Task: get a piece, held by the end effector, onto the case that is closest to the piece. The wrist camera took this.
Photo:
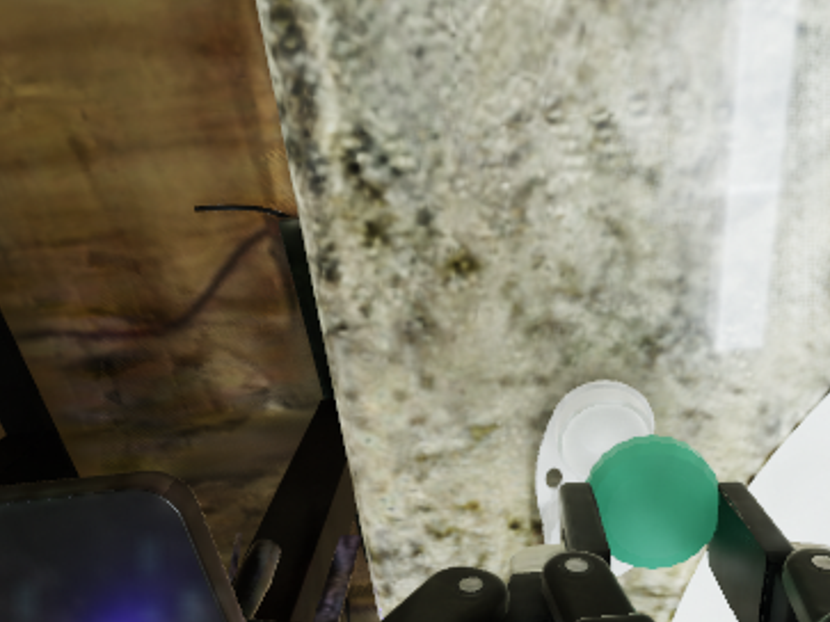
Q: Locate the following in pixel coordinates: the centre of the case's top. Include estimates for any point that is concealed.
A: (605, 443)
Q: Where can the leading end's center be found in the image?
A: (649, 497)
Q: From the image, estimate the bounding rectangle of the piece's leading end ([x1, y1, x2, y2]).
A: [582, 433, 718, 557]
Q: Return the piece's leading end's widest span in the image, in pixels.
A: 136 px
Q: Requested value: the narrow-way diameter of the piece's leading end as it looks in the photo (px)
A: 122 px
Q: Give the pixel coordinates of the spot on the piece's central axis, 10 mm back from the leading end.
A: (655, 515)
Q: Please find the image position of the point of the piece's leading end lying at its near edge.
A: (631, 436)
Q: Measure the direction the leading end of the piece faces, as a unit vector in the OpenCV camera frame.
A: [0.07, -0.31, 0.95]
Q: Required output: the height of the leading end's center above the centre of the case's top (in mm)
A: 29.8 mm
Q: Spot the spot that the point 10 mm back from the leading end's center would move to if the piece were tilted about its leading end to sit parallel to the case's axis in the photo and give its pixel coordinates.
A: (658, 521)
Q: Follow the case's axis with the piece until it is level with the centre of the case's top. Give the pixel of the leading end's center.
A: (629, 437)
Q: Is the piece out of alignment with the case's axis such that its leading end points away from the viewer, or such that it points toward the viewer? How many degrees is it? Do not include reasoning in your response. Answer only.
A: away, 11 degrees
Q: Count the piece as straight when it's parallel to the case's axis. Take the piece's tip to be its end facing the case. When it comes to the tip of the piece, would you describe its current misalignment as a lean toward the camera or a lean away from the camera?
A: Away
